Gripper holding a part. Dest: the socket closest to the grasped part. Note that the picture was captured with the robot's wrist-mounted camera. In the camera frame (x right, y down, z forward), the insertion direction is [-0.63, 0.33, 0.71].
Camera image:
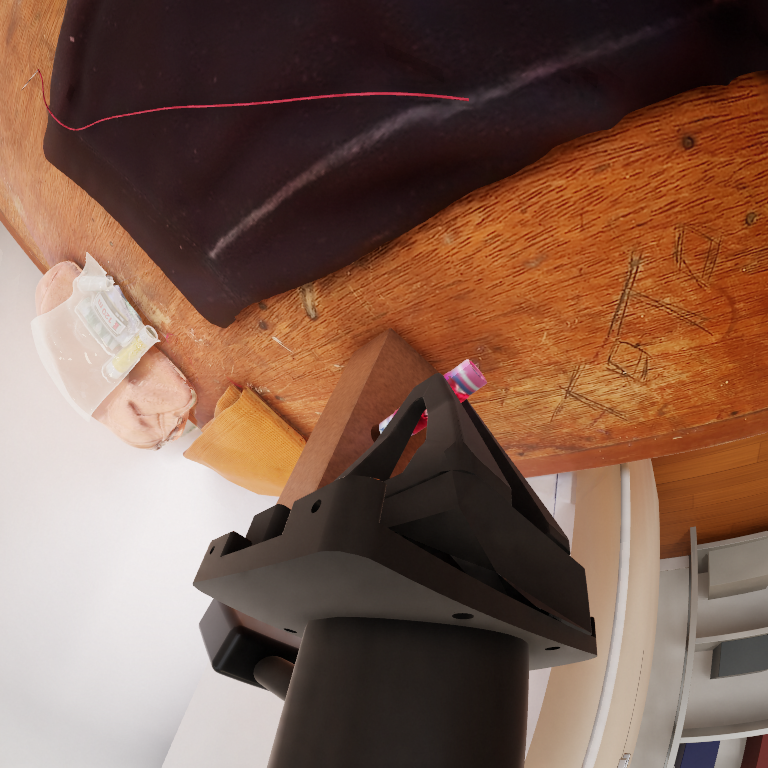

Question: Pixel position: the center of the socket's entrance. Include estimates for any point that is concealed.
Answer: (383, 437)
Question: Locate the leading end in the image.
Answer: (388, 434)
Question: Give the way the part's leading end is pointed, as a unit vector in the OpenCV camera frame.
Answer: [-0.70, 0.56, 0.44]
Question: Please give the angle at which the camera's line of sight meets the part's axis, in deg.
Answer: 59.8°
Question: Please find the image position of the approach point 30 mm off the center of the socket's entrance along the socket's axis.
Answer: (430, 420)
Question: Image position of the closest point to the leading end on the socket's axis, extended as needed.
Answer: (389, 435)
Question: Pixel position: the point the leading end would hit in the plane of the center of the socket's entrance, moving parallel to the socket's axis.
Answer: (382, 436)
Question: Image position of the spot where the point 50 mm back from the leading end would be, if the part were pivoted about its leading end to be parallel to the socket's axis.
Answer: (476, 401)
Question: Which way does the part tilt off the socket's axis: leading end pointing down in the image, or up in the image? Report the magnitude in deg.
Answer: Down, 12.9°
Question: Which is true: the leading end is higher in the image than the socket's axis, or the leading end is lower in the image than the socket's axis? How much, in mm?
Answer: Higher, 1 mm
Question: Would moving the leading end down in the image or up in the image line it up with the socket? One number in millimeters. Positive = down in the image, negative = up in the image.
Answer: 1
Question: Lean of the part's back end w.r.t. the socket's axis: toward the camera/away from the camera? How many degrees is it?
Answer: Away, 16.2°
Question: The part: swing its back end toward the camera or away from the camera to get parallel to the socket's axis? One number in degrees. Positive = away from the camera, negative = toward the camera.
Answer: -16.2
